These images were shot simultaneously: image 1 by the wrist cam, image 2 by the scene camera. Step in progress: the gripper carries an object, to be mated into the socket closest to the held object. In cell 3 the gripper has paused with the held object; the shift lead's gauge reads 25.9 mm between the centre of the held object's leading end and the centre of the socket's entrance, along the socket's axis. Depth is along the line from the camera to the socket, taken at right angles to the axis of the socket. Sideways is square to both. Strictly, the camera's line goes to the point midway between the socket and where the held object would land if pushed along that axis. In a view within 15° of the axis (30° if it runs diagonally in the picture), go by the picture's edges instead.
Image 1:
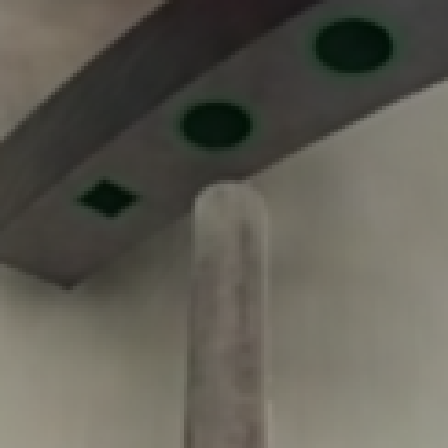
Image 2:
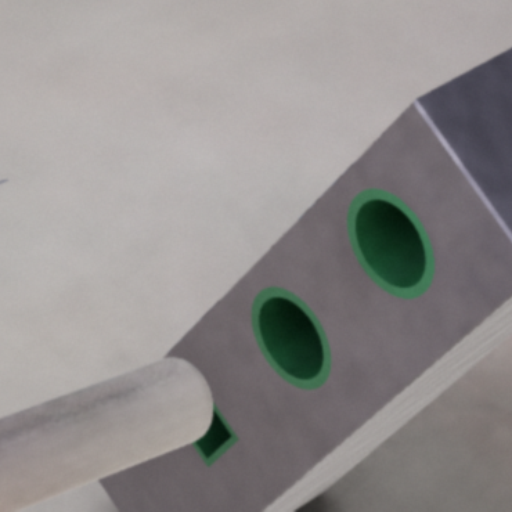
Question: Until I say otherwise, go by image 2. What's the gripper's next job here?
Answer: Tilt the object's rear end 7.5 deg down in the image and 4.9 deg away from the camera, pivoting on its leading end. Move the object 4 mm away from the camera. Then slide it straight in.
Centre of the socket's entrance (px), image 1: (216, 125)
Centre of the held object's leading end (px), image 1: (230, 201)
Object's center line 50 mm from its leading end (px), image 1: (227, 388)
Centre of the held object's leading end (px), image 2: (190, 395)
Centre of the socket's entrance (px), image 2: (290, 338)
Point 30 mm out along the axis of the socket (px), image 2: (161, 414)
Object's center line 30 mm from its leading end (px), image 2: (48, 449)
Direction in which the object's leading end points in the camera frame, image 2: [0.70, -0.23, 0.67]
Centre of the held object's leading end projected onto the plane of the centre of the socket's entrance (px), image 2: (301, 330)
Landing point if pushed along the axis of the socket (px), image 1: (230, 118)

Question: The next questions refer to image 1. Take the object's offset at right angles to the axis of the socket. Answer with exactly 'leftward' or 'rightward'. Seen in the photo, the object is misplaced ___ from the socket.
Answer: rightward

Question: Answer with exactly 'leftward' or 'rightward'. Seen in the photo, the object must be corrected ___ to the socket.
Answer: leftward
